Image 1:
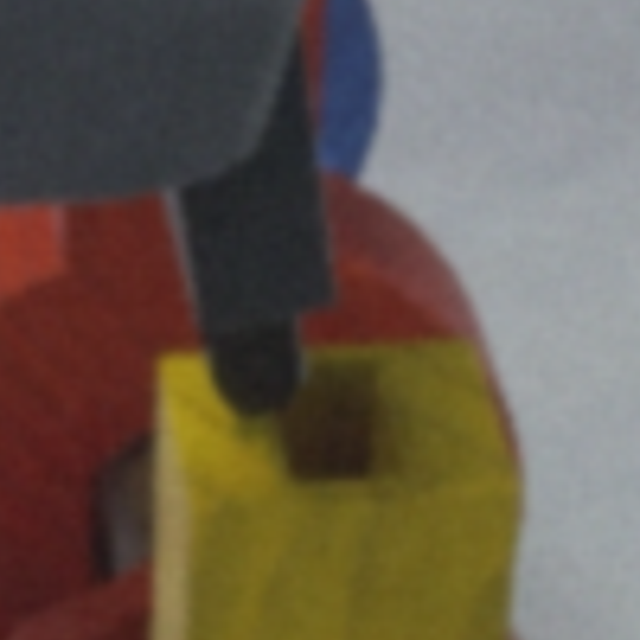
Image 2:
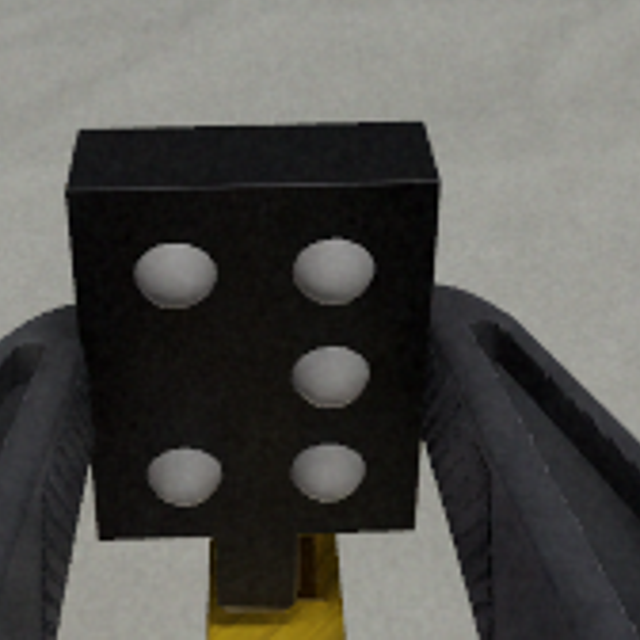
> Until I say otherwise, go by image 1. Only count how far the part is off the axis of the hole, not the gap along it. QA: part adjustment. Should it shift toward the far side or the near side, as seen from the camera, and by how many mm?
Near side, 1.1 mm

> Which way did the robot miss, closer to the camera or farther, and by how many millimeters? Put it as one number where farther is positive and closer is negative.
+1.1 mm

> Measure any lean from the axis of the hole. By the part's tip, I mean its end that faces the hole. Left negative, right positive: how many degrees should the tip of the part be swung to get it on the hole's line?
-9°

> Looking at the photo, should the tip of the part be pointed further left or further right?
It should be pointed further left.

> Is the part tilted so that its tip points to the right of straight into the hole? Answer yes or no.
yes

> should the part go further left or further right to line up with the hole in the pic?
further right

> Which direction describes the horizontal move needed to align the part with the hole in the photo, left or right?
Right

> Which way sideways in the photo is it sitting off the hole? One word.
left
